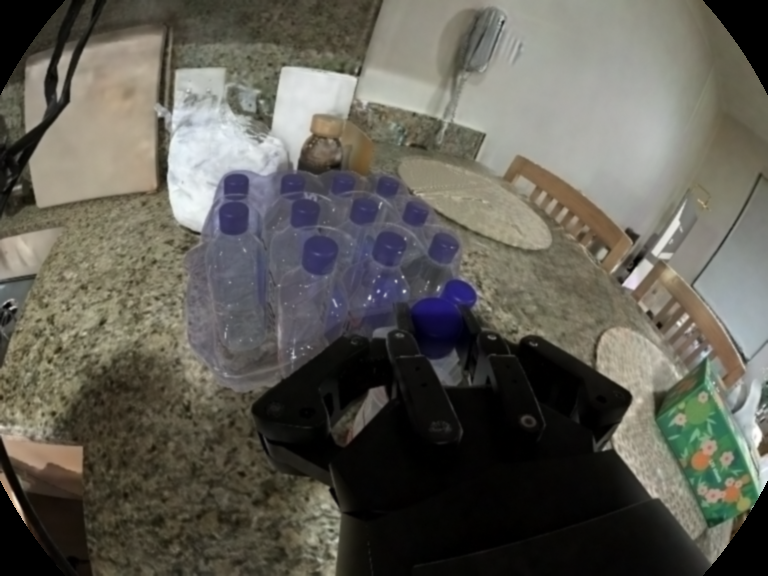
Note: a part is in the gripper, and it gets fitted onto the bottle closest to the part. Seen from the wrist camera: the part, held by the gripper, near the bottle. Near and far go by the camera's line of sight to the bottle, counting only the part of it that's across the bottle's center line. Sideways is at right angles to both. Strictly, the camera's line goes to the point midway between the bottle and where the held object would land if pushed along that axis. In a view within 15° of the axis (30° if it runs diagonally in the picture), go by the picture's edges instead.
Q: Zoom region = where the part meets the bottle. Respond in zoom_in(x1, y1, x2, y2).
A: zoom_in(340, 290, 500, 450)
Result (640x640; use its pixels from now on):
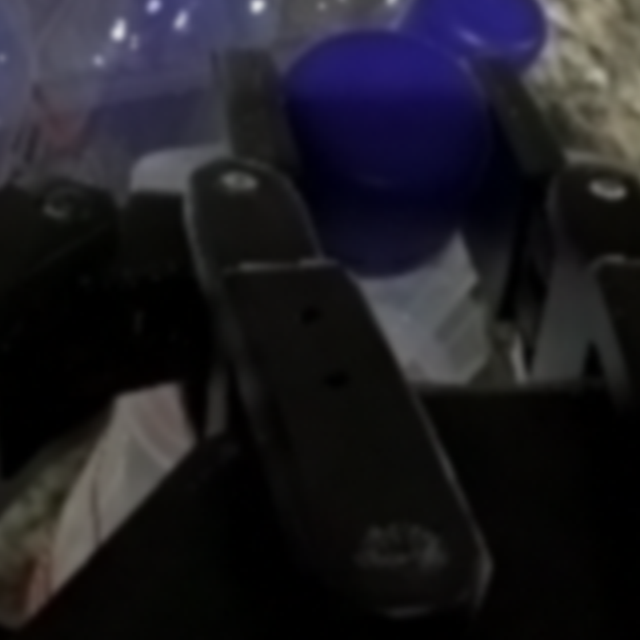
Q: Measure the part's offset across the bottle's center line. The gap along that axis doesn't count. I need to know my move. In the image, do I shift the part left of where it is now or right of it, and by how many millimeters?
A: Right of it, 18.4 mm
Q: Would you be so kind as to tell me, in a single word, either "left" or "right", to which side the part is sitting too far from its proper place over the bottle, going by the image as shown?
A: left
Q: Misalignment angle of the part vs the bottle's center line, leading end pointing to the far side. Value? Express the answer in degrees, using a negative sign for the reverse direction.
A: 10
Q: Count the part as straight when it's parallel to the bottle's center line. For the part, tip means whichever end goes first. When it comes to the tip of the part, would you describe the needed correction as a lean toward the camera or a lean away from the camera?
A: Toward
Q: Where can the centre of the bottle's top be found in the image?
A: [421, 323]
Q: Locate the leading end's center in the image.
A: [361, 192]
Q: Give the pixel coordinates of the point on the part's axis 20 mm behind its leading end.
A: [388, 101]
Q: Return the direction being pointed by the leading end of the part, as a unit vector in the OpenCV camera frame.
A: [-0.05, 0.71, 0.71]
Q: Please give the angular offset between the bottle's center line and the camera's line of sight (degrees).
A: 42°
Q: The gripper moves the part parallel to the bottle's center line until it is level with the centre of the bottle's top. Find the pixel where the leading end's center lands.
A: [317, 260]
